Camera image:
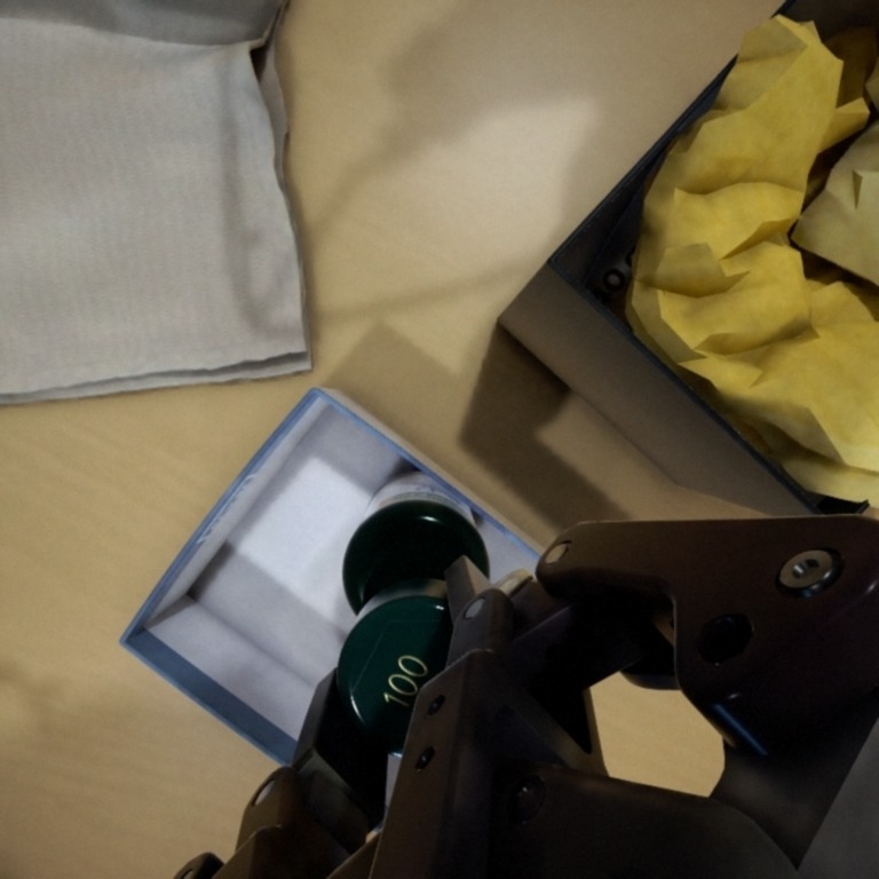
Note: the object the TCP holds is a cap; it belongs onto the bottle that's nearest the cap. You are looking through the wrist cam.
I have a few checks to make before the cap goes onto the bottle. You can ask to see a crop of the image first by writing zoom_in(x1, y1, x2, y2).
zoom_in(250, 480, 560, 790)
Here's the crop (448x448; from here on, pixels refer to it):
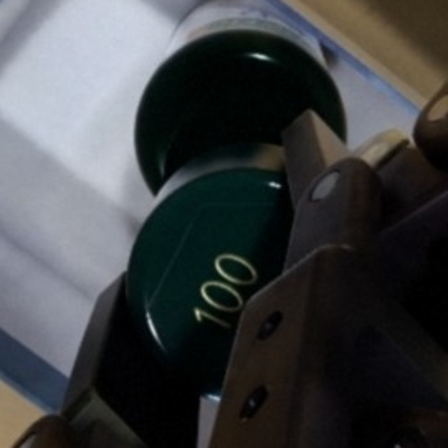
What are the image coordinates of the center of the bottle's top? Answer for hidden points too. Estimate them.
(239, 175)
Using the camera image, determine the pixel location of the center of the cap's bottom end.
(250, 247)
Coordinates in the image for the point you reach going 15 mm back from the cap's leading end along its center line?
(246, 284)
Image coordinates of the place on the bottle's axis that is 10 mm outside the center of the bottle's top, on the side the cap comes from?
(238, 193)
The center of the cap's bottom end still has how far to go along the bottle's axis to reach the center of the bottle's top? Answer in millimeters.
16.3 mm
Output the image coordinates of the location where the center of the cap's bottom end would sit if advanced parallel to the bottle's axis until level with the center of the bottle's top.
(250, 211)
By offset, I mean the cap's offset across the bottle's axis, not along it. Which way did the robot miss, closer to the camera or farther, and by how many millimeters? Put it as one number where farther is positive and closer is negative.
+7.6 mm
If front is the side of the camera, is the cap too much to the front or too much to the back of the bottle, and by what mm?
Too much to the back, 7.6 mm.
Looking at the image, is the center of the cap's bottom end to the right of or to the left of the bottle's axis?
right
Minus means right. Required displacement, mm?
2.4 mm
